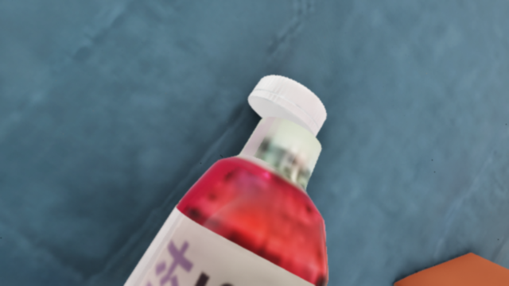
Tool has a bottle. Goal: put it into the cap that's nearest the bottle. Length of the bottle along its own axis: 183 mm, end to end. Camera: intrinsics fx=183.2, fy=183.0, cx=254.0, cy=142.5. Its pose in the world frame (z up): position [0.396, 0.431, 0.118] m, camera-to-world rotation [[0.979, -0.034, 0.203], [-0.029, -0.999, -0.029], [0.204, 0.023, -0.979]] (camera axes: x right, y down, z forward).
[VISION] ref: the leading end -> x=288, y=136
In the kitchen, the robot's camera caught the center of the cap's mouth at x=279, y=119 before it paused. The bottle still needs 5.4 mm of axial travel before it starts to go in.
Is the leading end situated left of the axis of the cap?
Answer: no
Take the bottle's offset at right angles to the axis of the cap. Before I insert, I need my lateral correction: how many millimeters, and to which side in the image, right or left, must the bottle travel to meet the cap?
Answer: 8.6 mm, left
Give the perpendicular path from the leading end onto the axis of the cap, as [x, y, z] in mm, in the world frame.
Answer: [-6.6, 4.7, -3.1]
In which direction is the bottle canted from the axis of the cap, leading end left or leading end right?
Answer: left
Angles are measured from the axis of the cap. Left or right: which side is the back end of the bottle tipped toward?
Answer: Right
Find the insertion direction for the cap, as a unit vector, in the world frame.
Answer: [0.58, 0.81, 0.00]
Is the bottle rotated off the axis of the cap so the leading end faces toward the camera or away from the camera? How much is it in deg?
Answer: away, 10 deg
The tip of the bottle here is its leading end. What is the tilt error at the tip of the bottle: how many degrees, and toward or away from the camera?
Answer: 10° away from the camera
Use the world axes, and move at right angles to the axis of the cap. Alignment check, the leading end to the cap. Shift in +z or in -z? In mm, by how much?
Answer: -z, 3.1 mm
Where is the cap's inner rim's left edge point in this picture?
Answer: x=251, y=101
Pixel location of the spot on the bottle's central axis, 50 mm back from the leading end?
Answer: x=239, y=233
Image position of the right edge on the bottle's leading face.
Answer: x=318, y=152
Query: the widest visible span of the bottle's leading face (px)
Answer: 68 px
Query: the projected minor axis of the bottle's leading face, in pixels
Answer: 26 px
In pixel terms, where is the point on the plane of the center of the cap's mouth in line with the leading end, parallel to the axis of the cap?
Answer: x=294, y=128
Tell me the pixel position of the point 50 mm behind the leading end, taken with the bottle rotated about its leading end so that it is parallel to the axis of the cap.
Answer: x=233, y=223
